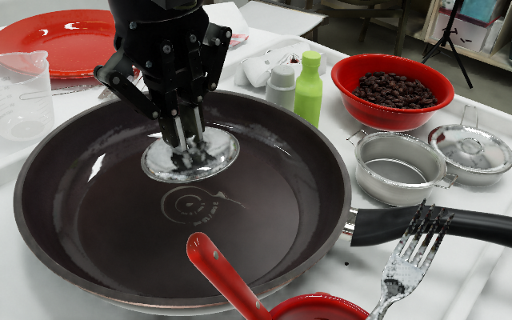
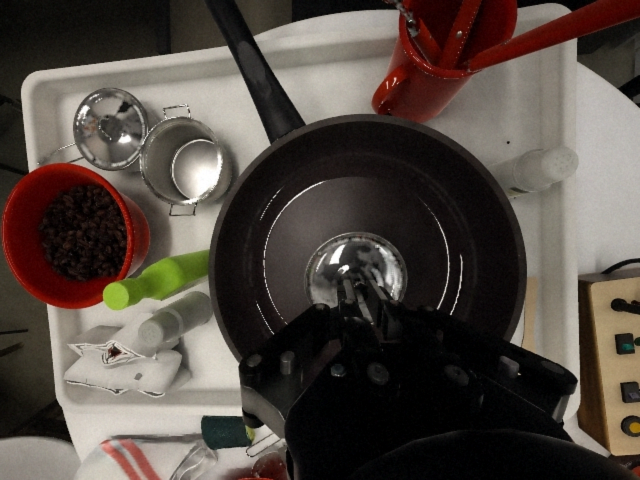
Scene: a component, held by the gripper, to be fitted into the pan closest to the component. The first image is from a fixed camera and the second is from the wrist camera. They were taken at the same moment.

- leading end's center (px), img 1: [190, 154]
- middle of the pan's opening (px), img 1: [190, 167]
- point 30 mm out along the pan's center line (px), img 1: [190, 142]
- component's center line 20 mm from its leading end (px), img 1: [187, 136]
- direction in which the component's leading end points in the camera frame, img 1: [0.09, 0.82, 0.56]
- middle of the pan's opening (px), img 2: [356, 274]
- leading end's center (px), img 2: [355, 281]
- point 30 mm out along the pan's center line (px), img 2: [361, 282]
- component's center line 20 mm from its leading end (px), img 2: [359, 291]
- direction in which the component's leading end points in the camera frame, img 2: [0.01, -0.20, 0.98]
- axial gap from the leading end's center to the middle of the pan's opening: 12.9 mm
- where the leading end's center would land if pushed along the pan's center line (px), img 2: [353, 278]
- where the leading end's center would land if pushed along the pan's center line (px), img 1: [191, 164]
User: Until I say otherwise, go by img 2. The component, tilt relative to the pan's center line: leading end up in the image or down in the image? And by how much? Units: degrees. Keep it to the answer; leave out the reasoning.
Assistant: up, 9°
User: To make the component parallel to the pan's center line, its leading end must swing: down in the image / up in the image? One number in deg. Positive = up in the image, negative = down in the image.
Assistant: -9
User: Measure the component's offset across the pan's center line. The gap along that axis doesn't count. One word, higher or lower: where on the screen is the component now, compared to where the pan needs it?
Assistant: lower
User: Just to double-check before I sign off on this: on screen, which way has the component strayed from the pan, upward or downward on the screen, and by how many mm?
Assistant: Downward, 3.3 mm
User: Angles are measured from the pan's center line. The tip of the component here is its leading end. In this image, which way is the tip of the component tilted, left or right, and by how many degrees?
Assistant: Left, 4 degrees
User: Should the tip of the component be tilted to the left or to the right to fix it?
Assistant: The tip should be tilted to the right.
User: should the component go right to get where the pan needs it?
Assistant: yes
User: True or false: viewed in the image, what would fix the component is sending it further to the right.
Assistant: True
